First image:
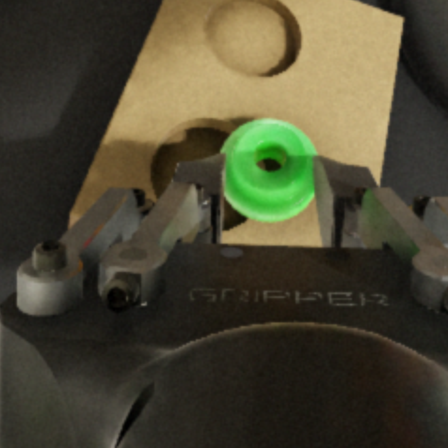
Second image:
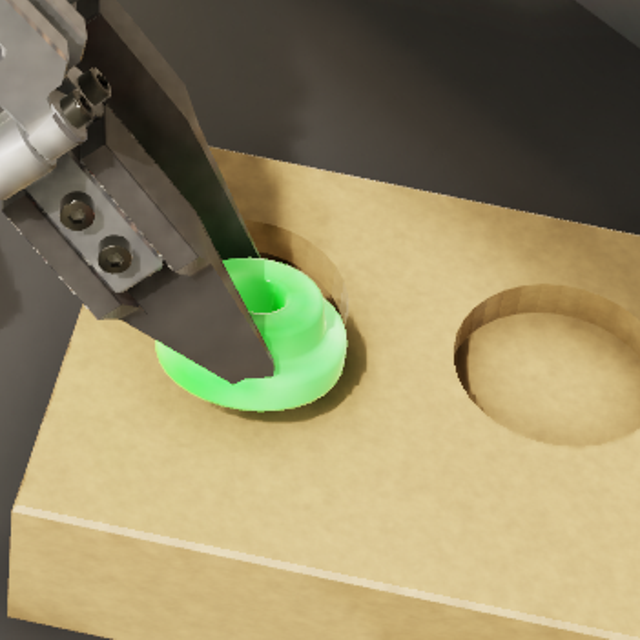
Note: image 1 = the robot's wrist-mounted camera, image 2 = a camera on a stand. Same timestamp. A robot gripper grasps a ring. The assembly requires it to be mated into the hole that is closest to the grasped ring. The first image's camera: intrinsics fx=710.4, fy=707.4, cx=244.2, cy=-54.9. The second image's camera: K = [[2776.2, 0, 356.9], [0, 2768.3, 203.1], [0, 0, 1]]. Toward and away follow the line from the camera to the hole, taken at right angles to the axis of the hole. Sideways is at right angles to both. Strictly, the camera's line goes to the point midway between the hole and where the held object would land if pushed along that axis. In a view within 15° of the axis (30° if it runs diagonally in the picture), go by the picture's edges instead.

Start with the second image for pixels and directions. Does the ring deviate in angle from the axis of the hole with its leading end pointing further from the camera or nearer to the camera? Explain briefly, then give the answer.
If it were straight, the ring would be seen about 42° from end-on
It's seen about 54° from end-on
Its top leans 54 - 42 = 12° further from the camera, so its leading end points nearer to the camera
=> nearer
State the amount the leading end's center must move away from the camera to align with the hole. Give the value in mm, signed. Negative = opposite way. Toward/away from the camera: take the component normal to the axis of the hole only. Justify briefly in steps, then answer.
The second image: leading end at (249, 355), hole at (242, 296)
The first image: leading end at (268, 172), hole at (209, 172)
Let g be the gap along the axis, d the offset away from the second image's camera, and s the offset to the right in the second image
s ≈ 2.5 mm
In the second image it looks -9.9 mm out along the axis: 0.68 g + 0.73 d = -9.9
In the first image it looks 17.2 mm across the axis (right is positive): -0.96 d - 0.27 s = 17.2
Solving: g = 5.4 mm, d = -18.6 mm
=> 18.6
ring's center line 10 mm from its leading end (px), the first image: (269, 159)
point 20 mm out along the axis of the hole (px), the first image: (221, 148)
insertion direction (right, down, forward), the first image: [-0.22, 0.61, 0.76]
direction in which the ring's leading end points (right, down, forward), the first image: [-0.01, 0.65, 0.76]
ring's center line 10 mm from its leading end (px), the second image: (255, 308)
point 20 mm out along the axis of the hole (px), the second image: (252, 219)
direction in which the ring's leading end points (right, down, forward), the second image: [-0.14, 0.83, 0.54]
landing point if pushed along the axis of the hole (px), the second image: (246, 375)
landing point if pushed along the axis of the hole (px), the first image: (264, 178)
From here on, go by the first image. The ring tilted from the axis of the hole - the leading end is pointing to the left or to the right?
right
